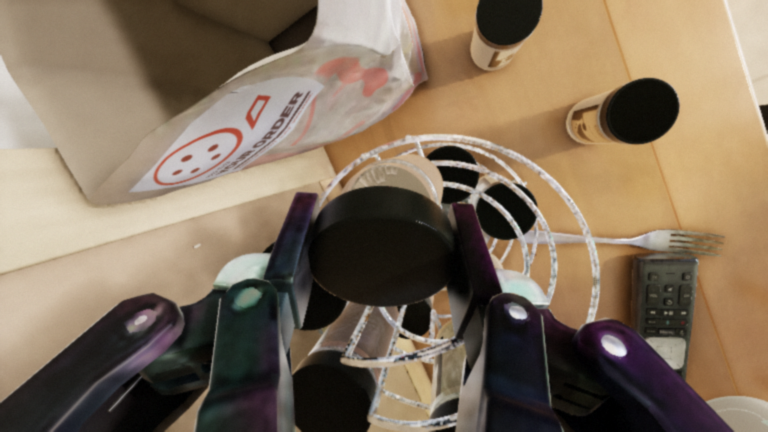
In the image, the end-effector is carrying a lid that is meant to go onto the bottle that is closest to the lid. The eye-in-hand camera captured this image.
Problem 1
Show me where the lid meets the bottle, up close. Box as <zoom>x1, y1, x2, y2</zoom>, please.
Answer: <zoom>200, 90, 440, 330</zoom>
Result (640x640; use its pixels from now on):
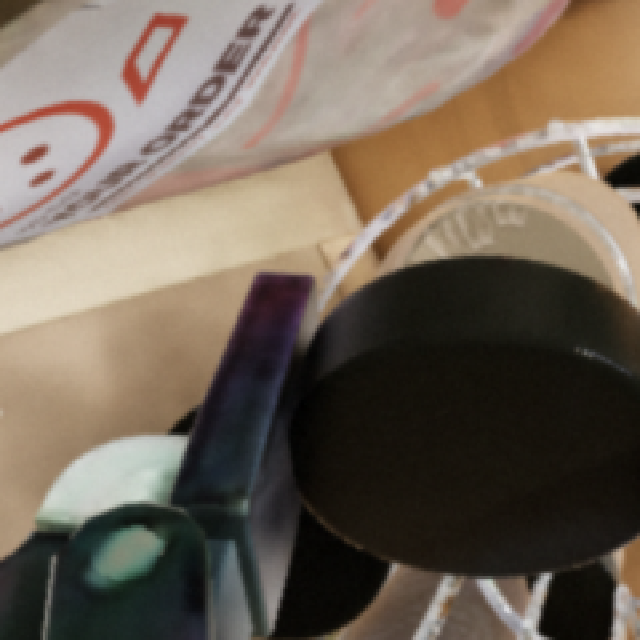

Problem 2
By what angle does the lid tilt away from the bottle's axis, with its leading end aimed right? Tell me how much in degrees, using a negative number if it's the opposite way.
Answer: -8

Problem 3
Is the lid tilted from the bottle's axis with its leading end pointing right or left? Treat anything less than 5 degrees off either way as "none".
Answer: left

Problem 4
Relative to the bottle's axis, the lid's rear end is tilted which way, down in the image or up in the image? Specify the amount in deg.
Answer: down, 32 degrees

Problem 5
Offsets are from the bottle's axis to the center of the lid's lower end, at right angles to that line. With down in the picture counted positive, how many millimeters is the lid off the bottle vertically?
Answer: 3.0 mm

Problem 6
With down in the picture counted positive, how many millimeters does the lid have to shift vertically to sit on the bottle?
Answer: -3.0 mm
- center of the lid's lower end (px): [487, 397]
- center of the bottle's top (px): [505, 316]
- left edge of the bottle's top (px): [397, 311]
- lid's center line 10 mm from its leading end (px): [485, 462]
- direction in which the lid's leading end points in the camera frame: [0.02, -0.70, 0.72]

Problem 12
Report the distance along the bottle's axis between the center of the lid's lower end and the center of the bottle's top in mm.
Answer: Can't tell exactly when looking along the axis: roughly 27 to 43 mm. A look from the side would settle it.
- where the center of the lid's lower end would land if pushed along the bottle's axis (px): [533, 335]
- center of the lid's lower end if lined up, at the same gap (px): [450, 371]
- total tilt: 33 degrees
